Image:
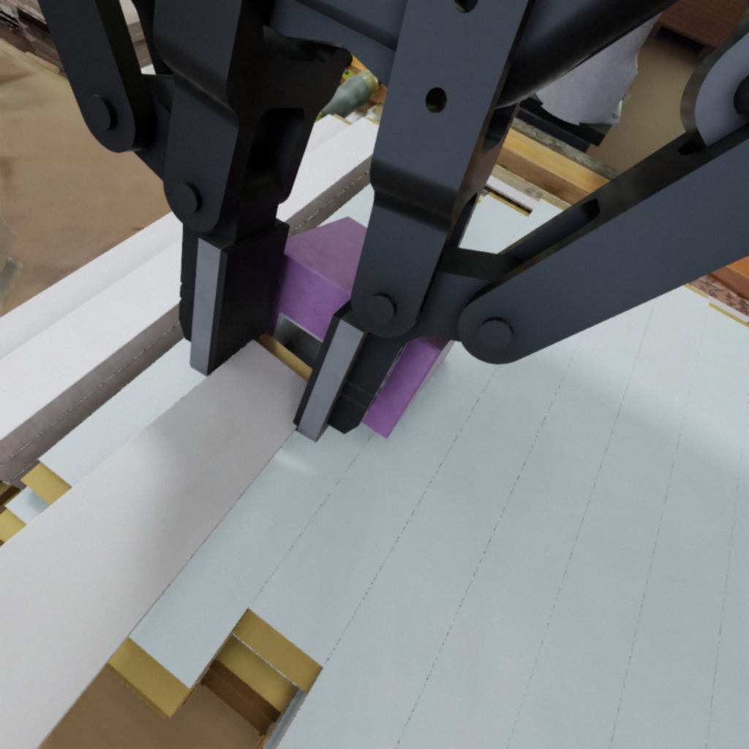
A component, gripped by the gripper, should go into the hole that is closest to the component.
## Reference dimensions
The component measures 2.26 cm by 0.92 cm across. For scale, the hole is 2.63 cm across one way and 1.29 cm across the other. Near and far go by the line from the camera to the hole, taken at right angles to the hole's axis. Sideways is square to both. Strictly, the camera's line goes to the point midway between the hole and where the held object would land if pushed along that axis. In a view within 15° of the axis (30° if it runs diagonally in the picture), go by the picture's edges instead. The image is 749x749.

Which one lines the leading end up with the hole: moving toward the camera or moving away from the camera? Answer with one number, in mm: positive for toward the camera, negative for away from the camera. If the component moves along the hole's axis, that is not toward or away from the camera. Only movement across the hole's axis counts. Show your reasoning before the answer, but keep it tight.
Leading end at x=295, y=362, hole at x=315, y=359
Gap along the axis ≈ 6.0 mm
Pushed straight in, it lands at x=308, y=353
Its miss has a component of 2.0 px away from the camera
Scale that way ≈ 2.52 px/mm
Offset = 2.0 / 2.52 = 0.8 mm
So: 0.8
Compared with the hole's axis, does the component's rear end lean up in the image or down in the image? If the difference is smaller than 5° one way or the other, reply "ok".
Down
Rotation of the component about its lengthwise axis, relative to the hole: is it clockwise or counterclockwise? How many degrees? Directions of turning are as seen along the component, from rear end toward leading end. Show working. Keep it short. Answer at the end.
Across its leading end, its midline runs from x=262, y=336 to x=328, y=388
Matched to the hole, that would run from x=260, y=342 to x=331, y=383
So it's rolled about 12° clockwise
So: Clockwise, 12°
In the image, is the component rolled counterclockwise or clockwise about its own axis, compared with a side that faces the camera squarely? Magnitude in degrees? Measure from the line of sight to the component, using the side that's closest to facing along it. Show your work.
Across its leading end, its midline runs from x=262, y=336 to x=328, y=388
Square to the camera, that would run from x=264, y=333 to x=325, y=391
So it's rolled about 8° counterclockwise
So: Counterclockwise, 8°
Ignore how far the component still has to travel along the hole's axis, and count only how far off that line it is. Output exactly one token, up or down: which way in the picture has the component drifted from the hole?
up
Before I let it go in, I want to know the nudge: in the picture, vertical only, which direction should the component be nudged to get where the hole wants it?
Down
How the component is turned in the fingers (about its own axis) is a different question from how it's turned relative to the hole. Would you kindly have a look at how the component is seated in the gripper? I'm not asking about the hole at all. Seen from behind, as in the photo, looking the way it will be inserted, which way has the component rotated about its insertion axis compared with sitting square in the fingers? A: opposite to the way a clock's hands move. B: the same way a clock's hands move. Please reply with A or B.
B
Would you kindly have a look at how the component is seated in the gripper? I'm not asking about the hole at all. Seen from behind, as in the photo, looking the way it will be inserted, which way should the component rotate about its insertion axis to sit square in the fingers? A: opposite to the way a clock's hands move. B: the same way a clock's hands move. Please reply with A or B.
A
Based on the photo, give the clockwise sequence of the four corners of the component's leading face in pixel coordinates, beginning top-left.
x=265, y=331, x=332, y=383, x=324, y=393, x=260, y=341
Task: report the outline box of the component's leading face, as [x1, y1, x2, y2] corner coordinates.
[260, 331, 332, 393]
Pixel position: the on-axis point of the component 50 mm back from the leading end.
x=152, y=509
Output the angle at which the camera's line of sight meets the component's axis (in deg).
49°
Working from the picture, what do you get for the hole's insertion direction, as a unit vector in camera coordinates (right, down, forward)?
[0.44, -0.47, 0.76]
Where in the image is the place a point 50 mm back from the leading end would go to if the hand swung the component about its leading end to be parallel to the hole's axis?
x=132, y=486
